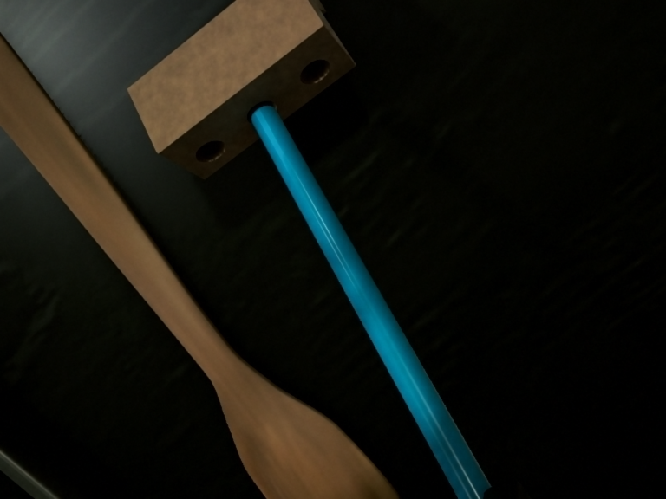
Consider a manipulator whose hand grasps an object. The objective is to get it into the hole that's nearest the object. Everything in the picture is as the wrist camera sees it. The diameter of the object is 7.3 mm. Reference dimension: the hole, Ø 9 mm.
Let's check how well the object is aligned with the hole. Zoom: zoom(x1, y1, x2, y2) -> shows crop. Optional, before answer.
zoom(160, 60, 320, 220)
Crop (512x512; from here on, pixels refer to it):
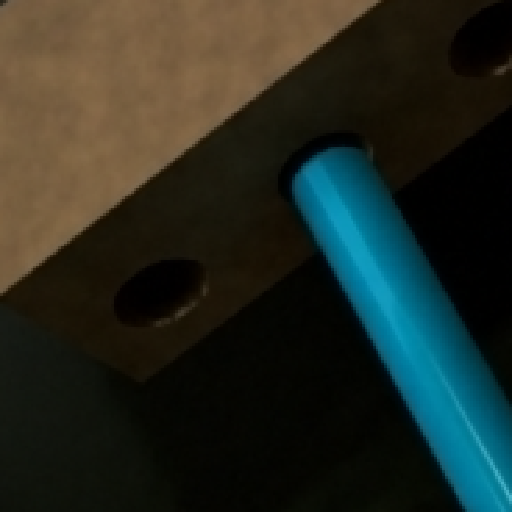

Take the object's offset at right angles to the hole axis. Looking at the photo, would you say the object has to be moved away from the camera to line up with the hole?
Yes

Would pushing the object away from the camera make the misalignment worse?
No

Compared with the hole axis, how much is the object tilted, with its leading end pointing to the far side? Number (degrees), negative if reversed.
-0.2
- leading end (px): (327, 170)
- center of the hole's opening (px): (325, 169)
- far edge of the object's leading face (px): (339, 192)
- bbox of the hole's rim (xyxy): [278, 132, 372, 205]
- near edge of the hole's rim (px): (309, 141)
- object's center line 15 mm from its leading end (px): (401, 302)
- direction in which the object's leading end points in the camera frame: [-0.45, -0.80, 0.40]
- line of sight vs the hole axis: 54.2 deg
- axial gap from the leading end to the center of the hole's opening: 2 mm
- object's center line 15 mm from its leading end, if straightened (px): (401, 301)
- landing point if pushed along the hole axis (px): (317, 152)
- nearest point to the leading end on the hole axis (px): (335, 187)
